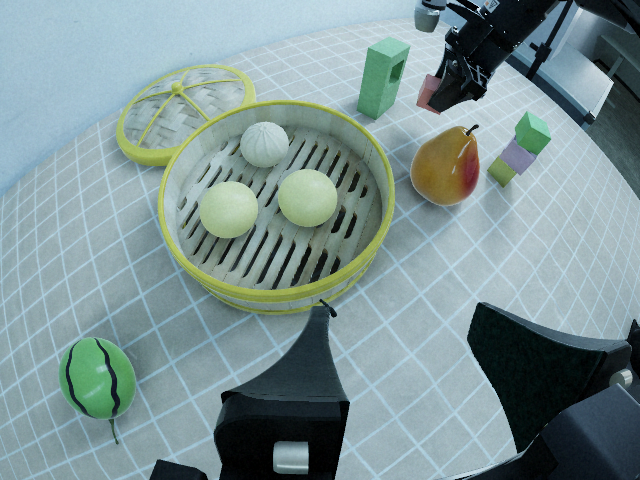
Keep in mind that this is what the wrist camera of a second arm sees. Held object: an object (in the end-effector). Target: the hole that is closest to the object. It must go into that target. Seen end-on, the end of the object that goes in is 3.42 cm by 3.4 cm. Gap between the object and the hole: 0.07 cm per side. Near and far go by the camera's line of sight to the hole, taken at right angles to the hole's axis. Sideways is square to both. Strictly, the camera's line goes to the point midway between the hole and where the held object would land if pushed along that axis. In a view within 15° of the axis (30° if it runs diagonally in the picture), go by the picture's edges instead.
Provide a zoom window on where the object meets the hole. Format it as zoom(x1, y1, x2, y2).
zoom(370, 10, 470, 110)
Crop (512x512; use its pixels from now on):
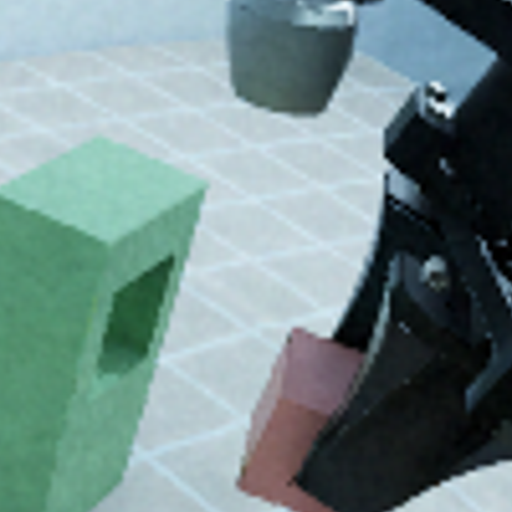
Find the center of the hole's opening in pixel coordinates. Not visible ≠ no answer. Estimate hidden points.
(132, 326)
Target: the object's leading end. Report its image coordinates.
(263, 405)
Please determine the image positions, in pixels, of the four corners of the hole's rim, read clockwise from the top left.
(115, 292), (177, 250), (147, 358), (85, 406)
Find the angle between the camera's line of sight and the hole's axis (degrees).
73
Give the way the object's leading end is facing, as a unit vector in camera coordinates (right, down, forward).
[-0.94, -0.34, 0.04]
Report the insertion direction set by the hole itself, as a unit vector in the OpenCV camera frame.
[-0.79, -0.57, 0.23]
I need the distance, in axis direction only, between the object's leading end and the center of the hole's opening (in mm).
37.7
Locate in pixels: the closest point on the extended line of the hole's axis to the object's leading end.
(262, 392)
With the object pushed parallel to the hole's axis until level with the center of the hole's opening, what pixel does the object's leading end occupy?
(136, 340)
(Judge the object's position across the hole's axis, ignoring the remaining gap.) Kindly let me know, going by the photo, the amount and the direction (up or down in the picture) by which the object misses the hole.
Down, 2.9 mm
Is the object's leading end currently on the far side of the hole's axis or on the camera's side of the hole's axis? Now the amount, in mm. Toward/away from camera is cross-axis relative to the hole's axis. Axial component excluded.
Unclear from this view: somewhere between 6.0 mm to the far side and 24.0 mm to the far side. I'd look again from closer, or from another side.
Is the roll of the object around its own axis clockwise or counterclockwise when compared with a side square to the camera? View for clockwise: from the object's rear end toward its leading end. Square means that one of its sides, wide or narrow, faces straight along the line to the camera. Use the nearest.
counterclockwise
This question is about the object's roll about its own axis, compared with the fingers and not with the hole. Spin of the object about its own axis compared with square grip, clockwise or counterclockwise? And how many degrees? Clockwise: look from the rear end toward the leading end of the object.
3 degrees counterclockwise
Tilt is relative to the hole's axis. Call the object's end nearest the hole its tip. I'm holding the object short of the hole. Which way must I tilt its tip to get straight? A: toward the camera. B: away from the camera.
B
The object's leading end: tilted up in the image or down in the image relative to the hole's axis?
down
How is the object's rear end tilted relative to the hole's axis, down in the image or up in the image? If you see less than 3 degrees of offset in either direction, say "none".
up
